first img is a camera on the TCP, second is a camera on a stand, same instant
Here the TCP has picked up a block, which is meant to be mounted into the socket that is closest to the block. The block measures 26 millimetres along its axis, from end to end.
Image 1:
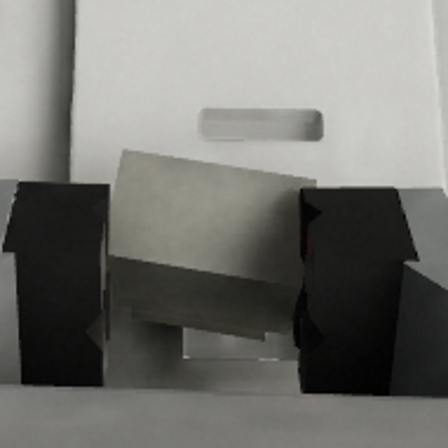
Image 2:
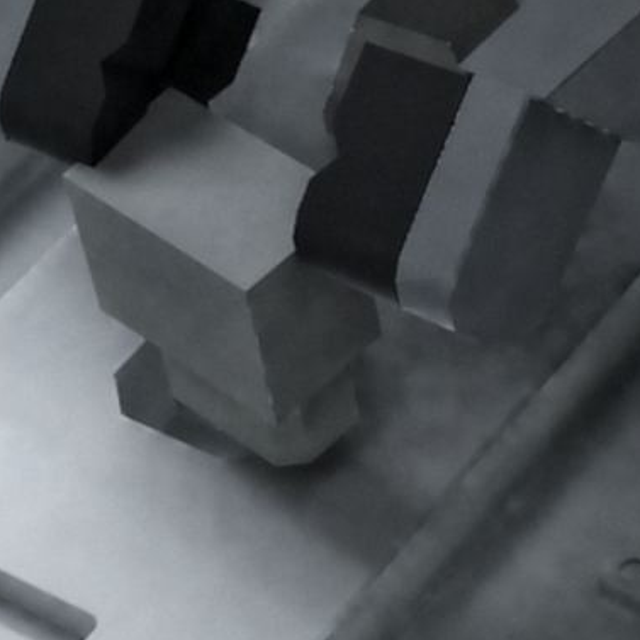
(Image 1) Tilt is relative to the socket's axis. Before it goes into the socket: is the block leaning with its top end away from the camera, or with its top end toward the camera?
away
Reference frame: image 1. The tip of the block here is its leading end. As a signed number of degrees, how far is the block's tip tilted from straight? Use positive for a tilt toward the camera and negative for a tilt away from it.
+2.7°
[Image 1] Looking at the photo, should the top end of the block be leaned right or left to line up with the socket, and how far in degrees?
Right, 2.1°
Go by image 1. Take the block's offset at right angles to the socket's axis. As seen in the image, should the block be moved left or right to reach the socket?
Right
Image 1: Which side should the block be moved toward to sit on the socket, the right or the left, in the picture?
right
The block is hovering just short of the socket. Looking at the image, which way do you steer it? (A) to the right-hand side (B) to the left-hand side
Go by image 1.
A
